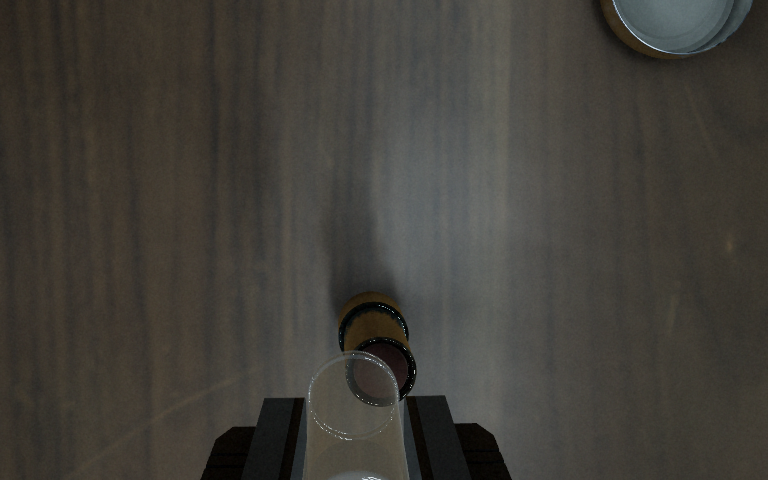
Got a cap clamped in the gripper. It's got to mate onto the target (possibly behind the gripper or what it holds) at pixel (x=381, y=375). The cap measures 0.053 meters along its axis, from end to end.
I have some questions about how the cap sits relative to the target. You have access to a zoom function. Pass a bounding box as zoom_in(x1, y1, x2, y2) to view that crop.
zoom_in(290, 310, 460, 480)
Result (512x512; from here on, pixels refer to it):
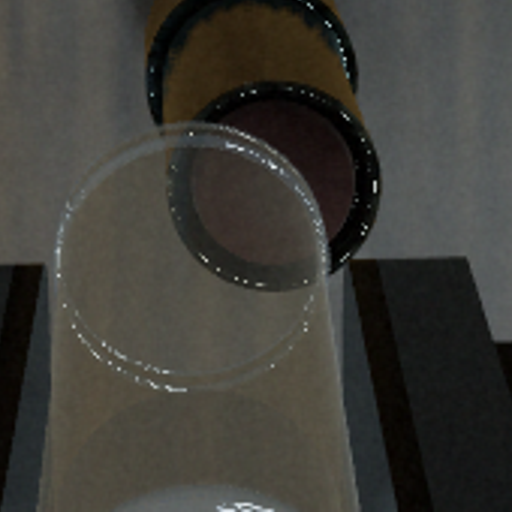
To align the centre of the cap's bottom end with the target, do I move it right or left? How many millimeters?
6 mm right
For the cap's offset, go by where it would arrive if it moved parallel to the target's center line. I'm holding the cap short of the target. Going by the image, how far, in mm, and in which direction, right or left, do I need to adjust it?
6 mm, right
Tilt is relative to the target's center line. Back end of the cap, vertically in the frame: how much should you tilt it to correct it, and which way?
7°, up
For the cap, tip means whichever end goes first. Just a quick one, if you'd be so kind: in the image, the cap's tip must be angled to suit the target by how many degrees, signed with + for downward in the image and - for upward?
+7°
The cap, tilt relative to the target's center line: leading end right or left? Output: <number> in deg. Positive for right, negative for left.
0
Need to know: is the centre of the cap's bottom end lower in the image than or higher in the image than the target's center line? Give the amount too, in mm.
2 mm lower
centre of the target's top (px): [276, 197]
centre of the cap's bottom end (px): [190, 249]
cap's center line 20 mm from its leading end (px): [194, 373]
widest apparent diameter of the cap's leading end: 270 px
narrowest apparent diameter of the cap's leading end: 253 px
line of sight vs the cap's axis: 22°
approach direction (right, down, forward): [-0.05, -0.08, 1.00]
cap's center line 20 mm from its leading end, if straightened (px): [196, 332]
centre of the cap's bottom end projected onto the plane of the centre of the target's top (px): [189, 232]
